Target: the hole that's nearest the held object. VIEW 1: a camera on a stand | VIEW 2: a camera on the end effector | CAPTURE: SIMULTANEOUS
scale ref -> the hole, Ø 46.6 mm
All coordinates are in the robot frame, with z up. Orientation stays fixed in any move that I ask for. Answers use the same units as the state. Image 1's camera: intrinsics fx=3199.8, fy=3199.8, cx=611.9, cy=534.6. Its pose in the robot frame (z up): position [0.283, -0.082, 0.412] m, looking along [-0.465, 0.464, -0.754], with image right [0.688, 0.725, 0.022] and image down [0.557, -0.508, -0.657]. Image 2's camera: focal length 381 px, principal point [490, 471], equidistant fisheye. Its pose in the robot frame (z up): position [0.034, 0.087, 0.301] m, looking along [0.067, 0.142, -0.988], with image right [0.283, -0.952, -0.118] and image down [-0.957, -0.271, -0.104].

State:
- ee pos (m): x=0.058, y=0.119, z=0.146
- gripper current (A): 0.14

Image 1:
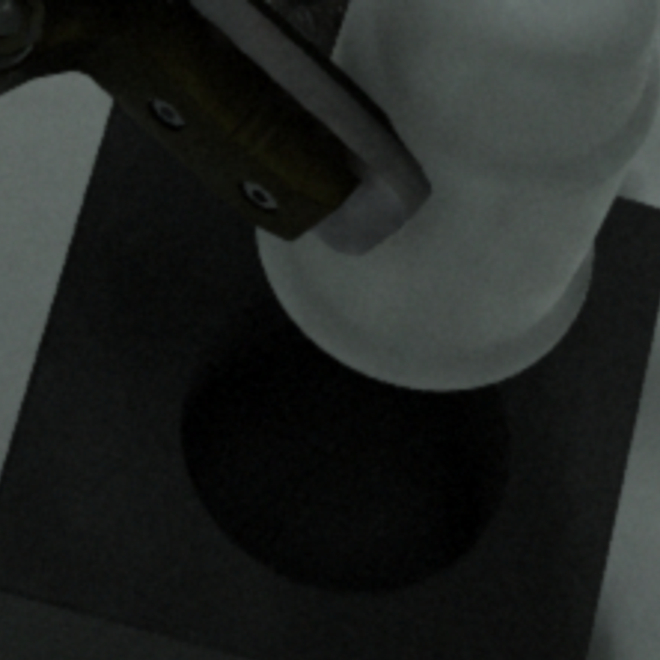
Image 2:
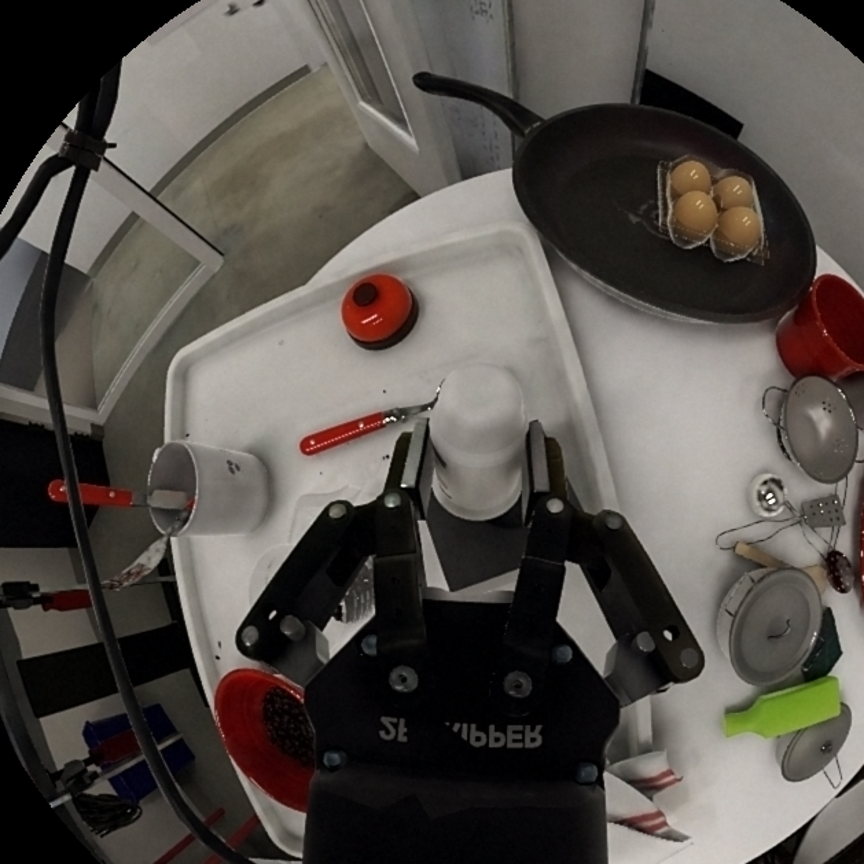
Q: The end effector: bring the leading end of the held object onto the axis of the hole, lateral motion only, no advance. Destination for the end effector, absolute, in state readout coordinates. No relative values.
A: x=0.068, y=0.103, z=0.141
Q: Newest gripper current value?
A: 0.14 A
